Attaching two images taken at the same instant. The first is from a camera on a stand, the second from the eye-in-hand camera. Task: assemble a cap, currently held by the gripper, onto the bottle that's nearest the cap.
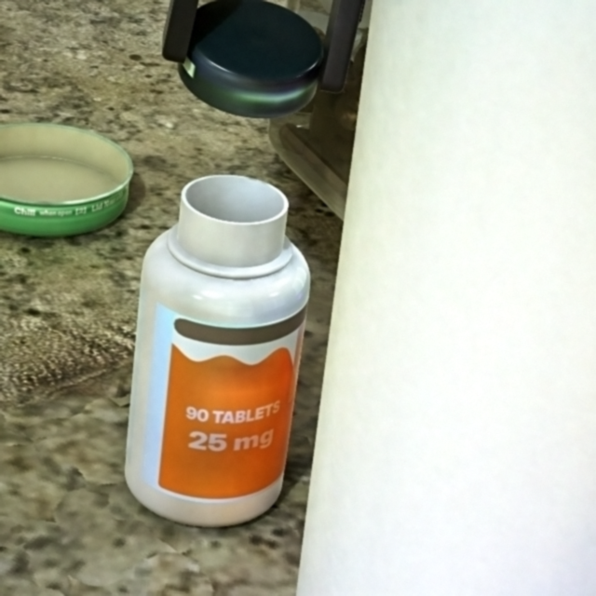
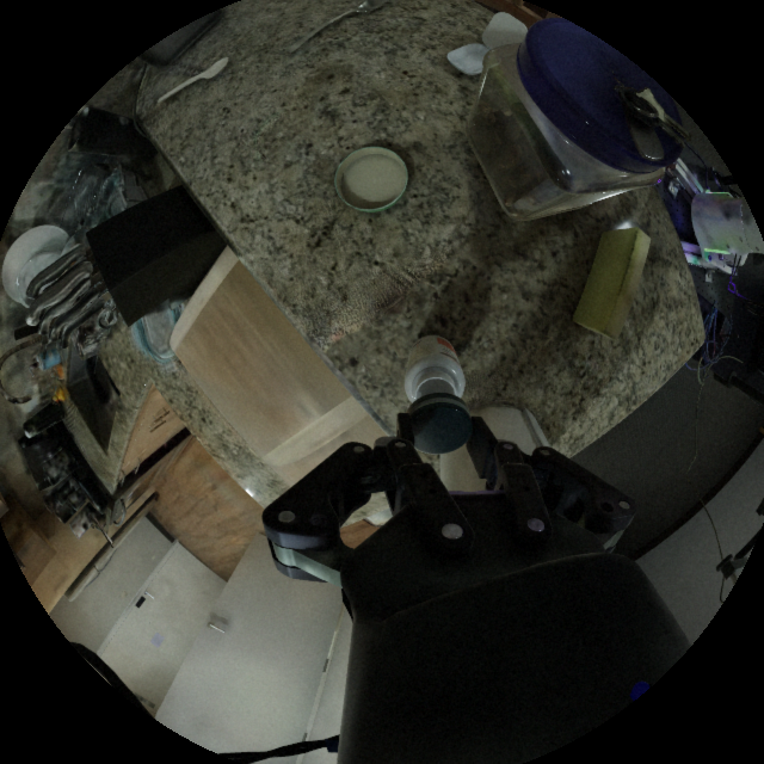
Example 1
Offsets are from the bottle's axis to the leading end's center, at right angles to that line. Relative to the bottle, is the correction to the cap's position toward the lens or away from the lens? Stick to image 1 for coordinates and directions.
Toward the lens
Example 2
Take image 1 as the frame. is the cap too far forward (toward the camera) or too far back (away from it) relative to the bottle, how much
too far back, 3.2 mm
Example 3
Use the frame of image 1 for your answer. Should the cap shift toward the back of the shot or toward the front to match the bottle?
Toward the front
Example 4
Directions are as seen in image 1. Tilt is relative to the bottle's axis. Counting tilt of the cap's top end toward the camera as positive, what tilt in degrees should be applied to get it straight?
-13°
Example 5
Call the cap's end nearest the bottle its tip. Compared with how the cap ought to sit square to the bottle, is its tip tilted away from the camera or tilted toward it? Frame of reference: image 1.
Away from the camera
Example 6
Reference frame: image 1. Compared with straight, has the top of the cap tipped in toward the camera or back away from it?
It has tipped 13 degrees in toward the camera.
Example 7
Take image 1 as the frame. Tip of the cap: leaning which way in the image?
Left
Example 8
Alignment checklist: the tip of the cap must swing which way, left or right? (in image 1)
right
